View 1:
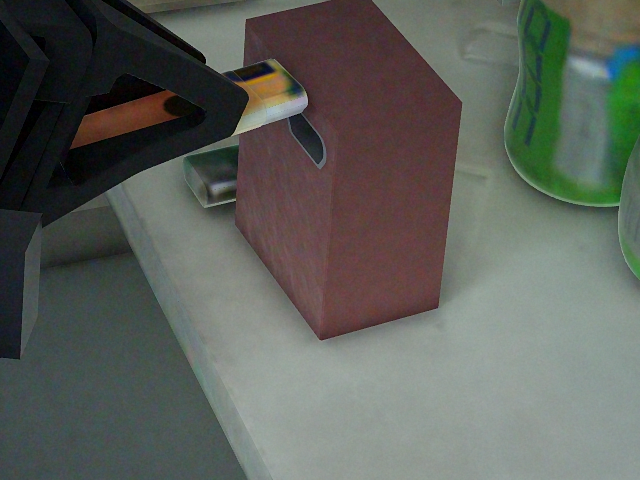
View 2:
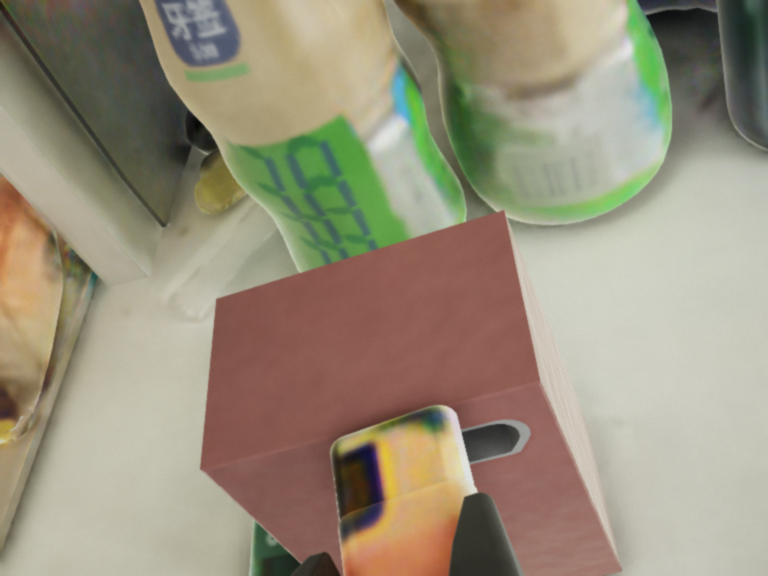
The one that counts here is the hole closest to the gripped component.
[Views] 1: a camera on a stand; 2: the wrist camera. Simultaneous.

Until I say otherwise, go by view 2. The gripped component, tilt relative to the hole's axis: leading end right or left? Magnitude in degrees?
5.4° left
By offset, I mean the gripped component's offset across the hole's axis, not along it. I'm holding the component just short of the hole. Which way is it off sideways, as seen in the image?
Left.
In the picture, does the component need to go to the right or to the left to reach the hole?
It needs to go to the right.
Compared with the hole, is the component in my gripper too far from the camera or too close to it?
It's too close to the camera.
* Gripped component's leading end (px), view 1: (289, 84)
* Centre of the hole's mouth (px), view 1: (305, 134)
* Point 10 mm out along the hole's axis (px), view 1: (275, 142)
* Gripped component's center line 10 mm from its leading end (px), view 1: (260, 94)
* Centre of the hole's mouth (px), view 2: (456, 449)
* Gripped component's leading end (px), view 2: (394, 432)
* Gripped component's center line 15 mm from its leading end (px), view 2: (408, 512)
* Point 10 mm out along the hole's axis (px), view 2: (463, 500)
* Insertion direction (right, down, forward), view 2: [-0.05, -0.74, 0.67]
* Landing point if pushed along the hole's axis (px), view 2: (392, 418)
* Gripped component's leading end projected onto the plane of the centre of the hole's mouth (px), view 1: (298, 82)
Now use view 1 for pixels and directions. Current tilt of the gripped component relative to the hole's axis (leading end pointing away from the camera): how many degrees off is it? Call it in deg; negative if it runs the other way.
3.7
